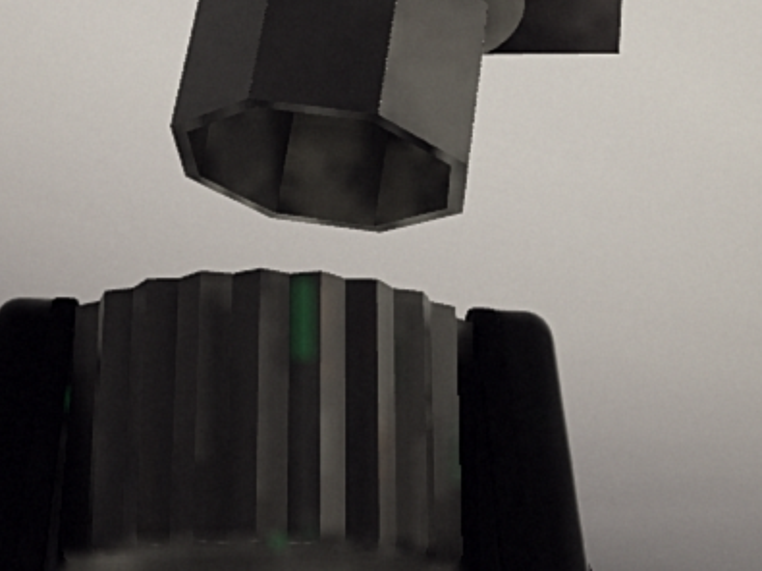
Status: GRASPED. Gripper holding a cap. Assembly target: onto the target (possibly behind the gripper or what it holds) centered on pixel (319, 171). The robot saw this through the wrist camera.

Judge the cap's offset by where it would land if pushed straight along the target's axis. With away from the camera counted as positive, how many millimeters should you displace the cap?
4.7 mm
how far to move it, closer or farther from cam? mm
farther, 4.7 mm
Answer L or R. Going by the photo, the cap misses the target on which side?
L
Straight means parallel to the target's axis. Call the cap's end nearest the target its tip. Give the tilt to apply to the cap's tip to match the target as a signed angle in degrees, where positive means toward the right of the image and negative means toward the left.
+9.0°
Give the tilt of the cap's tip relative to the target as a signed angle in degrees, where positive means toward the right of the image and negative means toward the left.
-9.0°
